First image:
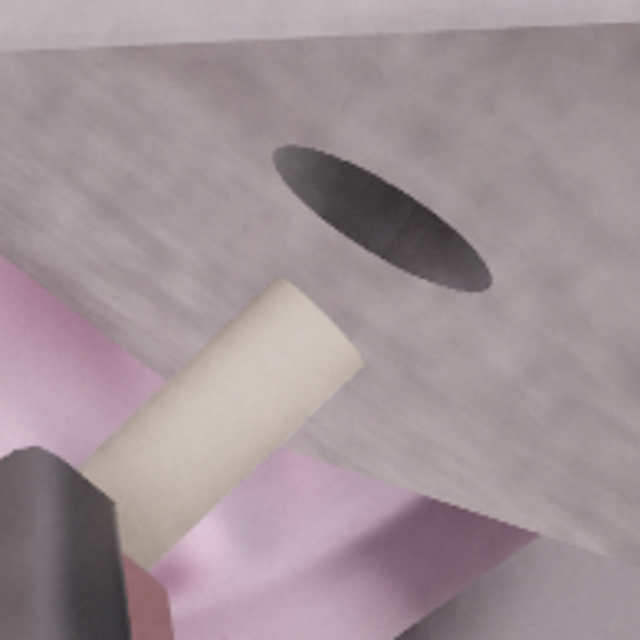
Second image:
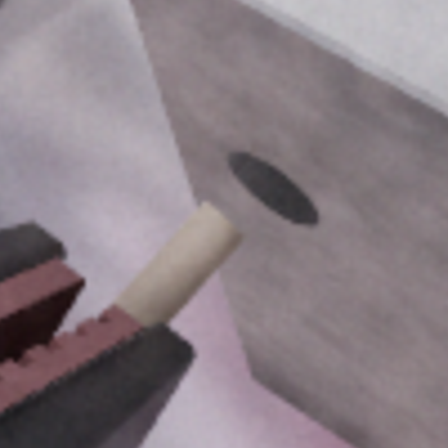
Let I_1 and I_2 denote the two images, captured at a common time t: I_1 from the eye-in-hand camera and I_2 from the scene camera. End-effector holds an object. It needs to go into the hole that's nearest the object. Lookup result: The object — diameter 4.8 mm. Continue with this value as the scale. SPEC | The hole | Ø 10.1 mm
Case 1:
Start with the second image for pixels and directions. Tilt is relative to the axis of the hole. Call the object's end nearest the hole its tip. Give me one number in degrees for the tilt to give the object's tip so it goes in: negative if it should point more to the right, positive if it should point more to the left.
+4°
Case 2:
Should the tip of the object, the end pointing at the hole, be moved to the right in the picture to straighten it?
No
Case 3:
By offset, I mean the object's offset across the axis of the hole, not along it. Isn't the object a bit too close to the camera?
Yes
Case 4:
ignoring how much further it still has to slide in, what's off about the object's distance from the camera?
it's too close
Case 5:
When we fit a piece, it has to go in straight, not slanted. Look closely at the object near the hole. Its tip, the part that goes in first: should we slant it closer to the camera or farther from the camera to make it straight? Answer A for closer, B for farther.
B
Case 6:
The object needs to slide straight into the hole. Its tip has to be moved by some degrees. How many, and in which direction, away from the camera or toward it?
13 degrees, away from the camera.
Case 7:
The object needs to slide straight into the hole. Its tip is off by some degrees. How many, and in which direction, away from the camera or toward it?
13 degrees, toward the camera.
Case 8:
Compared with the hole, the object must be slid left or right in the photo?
Right
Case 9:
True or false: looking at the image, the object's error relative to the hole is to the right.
False
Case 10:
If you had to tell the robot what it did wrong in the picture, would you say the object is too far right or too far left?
I'd say it's too far left.
